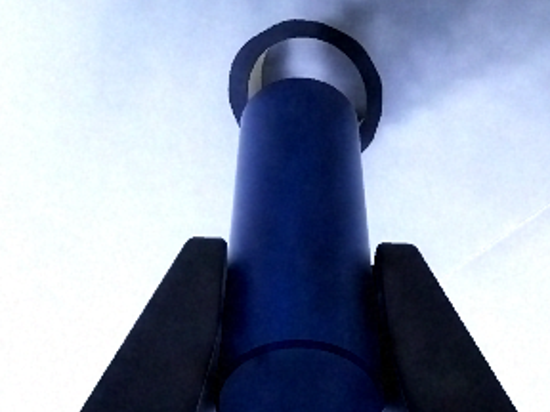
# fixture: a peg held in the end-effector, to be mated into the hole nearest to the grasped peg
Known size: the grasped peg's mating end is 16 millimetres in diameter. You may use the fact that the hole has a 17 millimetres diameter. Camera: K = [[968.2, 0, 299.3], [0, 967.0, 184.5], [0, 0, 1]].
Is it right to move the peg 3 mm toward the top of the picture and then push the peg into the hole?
No. Tilt the peg's back end 12.3 degrees to the left and 12.4 degrees toward the top of the picture, pivoting on its leading end. Then make that move, and guide it straight in.

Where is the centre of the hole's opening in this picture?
[305, 97]

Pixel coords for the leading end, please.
[299, 127]

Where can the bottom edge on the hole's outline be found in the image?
[305, 155]

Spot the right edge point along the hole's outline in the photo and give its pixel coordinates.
[367, 102]

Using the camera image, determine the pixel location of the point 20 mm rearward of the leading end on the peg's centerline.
[298, 216]

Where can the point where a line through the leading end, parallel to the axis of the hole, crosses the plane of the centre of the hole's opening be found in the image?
[307, 115]

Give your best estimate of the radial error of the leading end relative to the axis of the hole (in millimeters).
3
